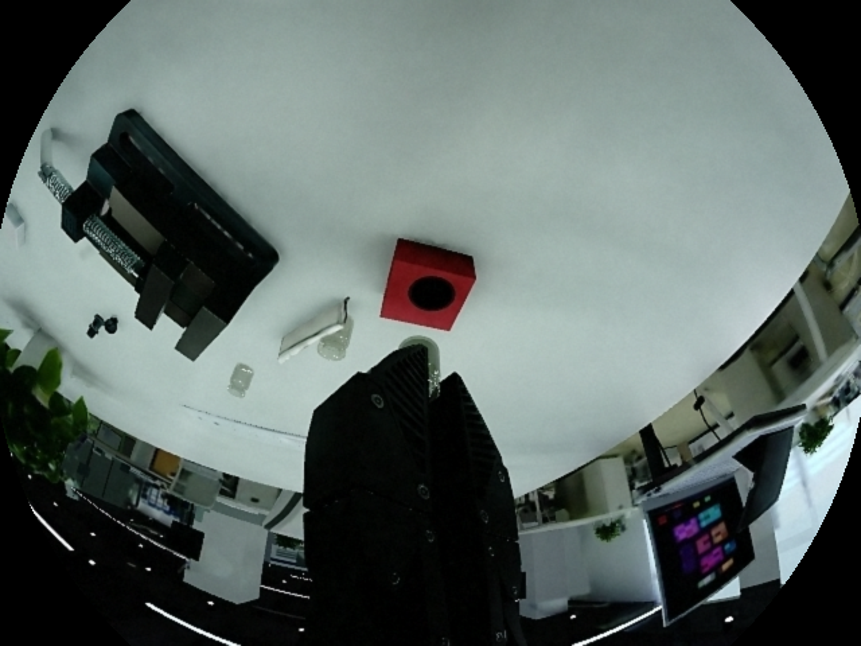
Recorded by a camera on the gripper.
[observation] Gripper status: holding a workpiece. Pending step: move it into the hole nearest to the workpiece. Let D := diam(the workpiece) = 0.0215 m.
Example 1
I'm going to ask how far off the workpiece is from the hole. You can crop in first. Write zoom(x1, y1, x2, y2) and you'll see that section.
zoom(370, 220, 530, 380)
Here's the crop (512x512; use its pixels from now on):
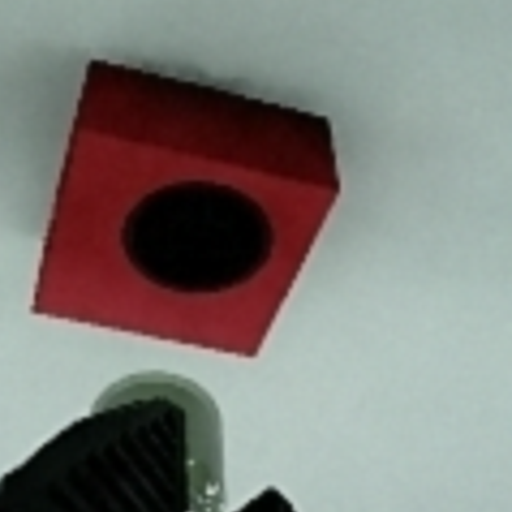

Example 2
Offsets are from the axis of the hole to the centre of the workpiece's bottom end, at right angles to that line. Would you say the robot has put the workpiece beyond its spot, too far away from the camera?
Yes

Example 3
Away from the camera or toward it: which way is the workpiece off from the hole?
away

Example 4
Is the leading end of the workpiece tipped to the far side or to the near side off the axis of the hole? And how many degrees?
14° to the far side

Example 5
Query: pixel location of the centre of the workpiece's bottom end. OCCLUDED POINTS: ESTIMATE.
(155, 423)

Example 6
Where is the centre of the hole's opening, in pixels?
(197, 240)

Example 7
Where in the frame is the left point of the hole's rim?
(131, 238)

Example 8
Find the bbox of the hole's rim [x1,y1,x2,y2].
[131, 189, 263, 287]

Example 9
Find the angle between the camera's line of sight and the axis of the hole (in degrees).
42

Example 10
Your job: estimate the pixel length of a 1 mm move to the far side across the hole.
4.4

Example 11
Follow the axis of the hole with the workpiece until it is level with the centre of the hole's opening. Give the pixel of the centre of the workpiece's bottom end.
(162, 295)
